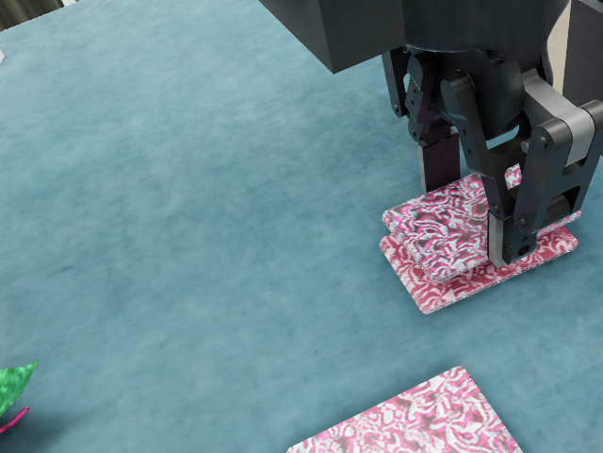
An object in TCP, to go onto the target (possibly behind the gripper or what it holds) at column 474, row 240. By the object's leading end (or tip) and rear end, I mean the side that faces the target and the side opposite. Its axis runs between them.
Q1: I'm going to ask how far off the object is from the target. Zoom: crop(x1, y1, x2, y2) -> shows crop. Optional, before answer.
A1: crop(233, 60, 603, 430)
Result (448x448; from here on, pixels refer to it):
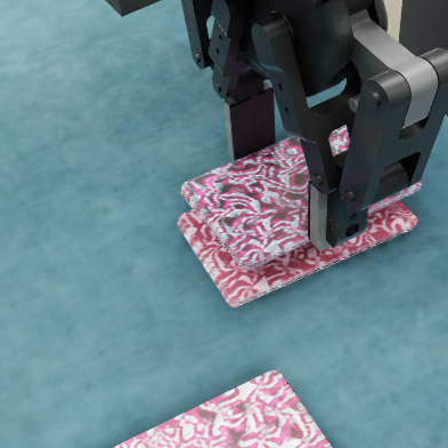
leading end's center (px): (295, 190)
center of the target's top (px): (292, 218)
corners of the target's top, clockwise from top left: (175, 215), (343, 144), (422, 221), (232, 304)
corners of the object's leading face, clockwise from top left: (178, 191), (338, 120), (423, 188), (244, 272)
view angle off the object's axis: 46 degrees
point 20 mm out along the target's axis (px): (291, 188)
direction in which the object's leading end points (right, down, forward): [0.18, 0.70, 0.69]
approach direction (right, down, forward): [0.23, 0.68, 0.69]
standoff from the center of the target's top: 9.8 mm
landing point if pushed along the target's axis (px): (296, 204)
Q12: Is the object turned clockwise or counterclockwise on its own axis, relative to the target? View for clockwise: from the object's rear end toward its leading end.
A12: counterclockwise
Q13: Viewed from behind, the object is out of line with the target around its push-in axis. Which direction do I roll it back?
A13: Clockwise
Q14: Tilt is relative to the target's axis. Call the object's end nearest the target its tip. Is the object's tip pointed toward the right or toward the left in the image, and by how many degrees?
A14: Toward the left, 3°
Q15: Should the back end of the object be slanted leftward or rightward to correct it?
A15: It should be slanted leftward.
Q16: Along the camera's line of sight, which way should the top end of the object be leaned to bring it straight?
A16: Toward the camera
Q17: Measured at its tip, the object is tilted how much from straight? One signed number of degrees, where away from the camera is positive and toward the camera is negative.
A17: -2°
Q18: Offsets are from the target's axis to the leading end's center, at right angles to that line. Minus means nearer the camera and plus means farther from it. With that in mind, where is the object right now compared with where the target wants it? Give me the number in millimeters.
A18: +8.5 mm
